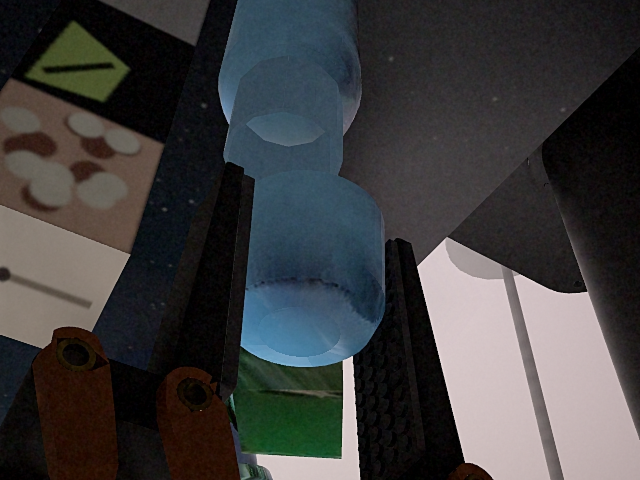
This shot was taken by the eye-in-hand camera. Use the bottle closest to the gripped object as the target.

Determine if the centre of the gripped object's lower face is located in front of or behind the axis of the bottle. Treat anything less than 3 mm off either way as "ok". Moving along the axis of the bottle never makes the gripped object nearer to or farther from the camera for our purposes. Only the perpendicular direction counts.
ok
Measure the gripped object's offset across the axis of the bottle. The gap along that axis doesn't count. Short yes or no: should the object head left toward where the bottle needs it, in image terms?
Yes
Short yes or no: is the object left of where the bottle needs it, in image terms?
No
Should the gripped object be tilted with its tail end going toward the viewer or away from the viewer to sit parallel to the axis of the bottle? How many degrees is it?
Toward, 5°
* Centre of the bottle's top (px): (283, 159)
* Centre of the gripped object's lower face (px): (307, 228)
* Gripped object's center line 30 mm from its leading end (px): (300, 323)
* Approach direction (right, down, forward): [0.02, -0.65, 0.76]
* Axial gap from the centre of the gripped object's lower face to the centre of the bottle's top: 26.5 mm
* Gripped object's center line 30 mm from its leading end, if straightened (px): (302, 316)
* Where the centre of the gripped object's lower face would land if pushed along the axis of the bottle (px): (310, 167)
